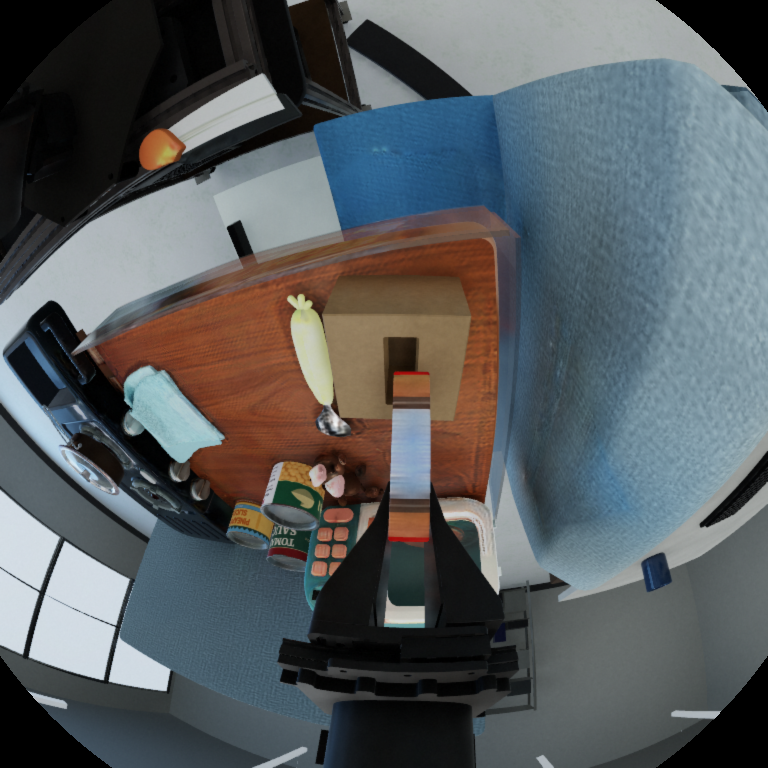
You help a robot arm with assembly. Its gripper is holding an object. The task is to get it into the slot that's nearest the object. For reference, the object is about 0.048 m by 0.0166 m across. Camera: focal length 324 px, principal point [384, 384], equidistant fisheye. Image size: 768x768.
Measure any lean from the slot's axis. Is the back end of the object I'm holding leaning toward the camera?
No.
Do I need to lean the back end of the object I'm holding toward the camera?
Yes.
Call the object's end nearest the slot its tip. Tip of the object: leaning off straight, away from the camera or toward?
Toward
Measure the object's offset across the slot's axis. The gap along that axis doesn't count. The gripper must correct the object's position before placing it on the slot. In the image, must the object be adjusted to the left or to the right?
To the left
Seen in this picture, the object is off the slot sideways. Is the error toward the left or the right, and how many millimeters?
Toward the right, 5.9 mm
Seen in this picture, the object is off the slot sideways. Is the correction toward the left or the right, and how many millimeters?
Toward the left, 5.9 mm
